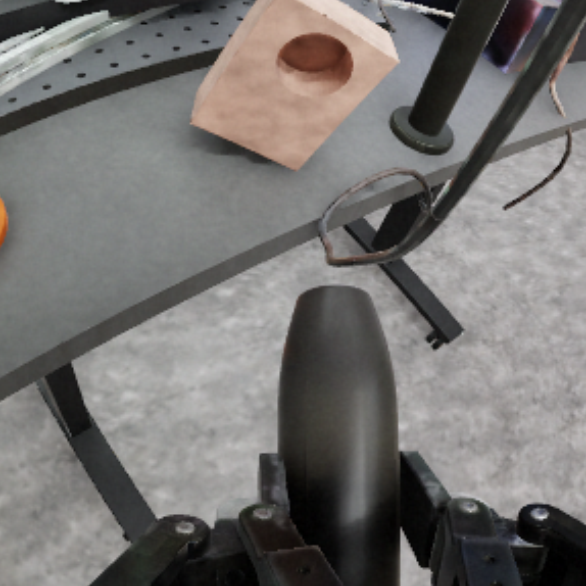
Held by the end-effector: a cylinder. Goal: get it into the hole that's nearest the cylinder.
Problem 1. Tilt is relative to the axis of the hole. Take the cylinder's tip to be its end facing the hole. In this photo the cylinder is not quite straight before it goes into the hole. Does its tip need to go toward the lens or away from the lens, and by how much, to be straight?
Away from the lens, 15°
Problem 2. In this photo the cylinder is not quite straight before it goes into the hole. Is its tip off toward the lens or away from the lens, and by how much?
Toward the lens, 15°
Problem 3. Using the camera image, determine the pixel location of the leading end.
[333, 295]
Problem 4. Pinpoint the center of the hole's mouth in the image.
[314, 66]
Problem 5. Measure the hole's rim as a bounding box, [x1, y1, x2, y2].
[275, 33, 353, 97]
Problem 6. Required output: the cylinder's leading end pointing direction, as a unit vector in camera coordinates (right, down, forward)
[0.01, -0.99, 0.17]
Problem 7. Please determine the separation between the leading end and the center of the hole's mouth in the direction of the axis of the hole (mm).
153.0 mm
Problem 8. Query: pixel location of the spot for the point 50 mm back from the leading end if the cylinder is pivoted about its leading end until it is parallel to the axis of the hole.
[339, 433]
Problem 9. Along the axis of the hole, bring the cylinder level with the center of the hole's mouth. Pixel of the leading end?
[315, 68]
